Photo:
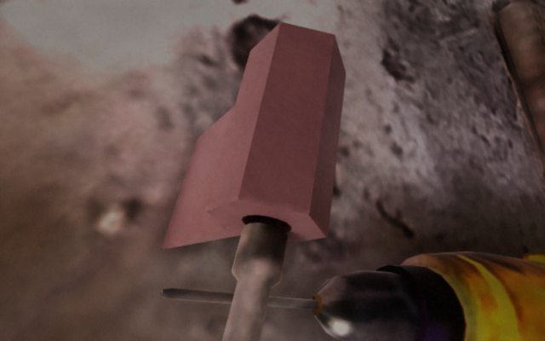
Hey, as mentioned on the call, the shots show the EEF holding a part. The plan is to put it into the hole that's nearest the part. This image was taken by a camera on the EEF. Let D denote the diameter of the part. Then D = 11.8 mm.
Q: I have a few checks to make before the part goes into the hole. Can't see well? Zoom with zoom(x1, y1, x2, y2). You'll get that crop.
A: zoom(170, 181, 330, 341)
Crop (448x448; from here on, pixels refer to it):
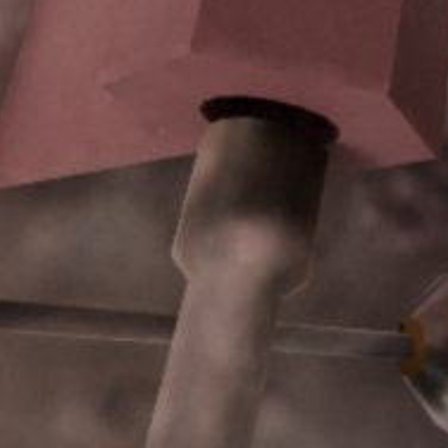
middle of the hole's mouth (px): (269, 122)
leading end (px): (266, 148)
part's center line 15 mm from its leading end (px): (229, 312)
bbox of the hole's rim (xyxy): [199, 96, 340, 146]
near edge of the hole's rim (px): (273, 99)
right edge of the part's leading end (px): (330, 163)
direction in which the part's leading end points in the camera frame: [0.19, -0.80, 0.57]
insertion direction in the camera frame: [0.18, -0.88, 0.44]
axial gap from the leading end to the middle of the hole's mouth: 1.1 mm
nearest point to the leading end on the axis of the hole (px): (267, 134)
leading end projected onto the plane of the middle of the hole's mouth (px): (268, 137)
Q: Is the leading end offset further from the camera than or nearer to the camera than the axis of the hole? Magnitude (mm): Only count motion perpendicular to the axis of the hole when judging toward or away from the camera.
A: further, 4.6 mm
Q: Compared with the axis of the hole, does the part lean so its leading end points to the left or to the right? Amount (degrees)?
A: right, 1 deg
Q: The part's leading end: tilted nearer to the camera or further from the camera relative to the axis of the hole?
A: further
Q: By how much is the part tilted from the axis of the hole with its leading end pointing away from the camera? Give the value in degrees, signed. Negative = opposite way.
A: 9
